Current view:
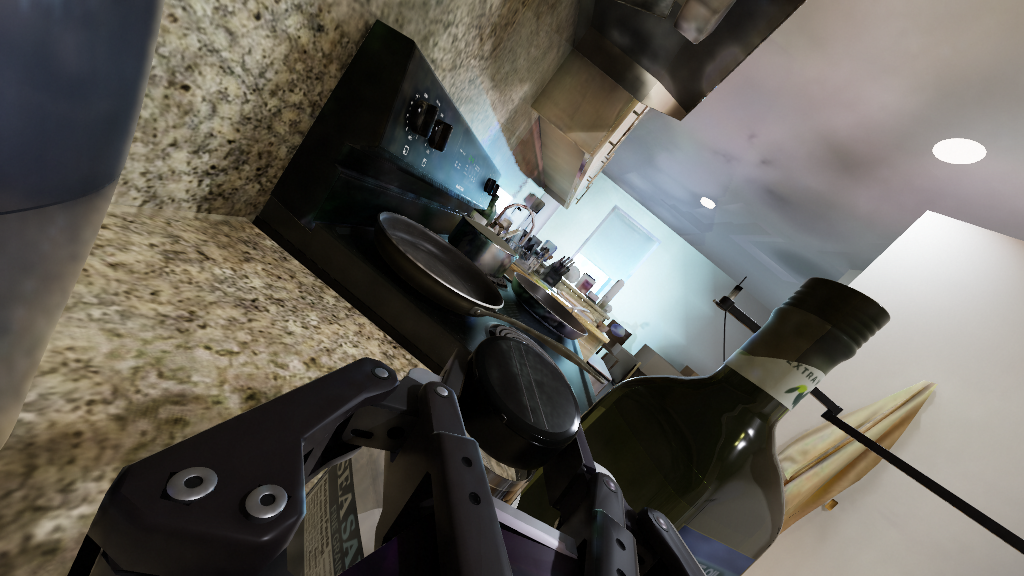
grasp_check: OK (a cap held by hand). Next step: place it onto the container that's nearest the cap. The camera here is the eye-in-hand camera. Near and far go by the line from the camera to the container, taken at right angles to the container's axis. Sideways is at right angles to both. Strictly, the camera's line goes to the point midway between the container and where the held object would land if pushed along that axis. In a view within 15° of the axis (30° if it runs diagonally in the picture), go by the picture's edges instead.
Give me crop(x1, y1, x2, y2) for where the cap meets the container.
crop(380, 320, 600, 540)
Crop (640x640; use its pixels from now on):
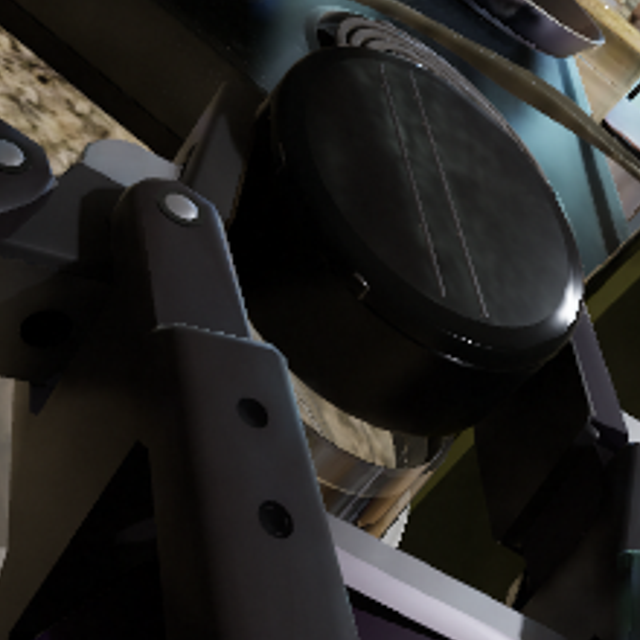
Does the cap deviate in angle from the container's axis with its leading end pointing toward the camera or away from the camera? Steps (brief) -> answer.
Leading end at [366, 258]
10 mm back along its center line: [403, 218]
If it were straight, that would be at [407, 212]
The difference has a component of 5.3 px toward the camera
At about 2.64 px/mm, that's 5.3 / 2.64 = 2.0 mm
Its tail end leans asin(2.0 / 10) = 12° that way, so its leading end points away from the camera
=> away
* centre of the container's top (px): [337, 325]
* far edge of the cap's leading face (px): [432, 188]
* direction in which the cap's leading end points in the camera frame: [-0.56, 0.74, 0.36]
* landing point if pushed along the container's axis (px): [320, 310]
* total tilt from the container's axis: 12°
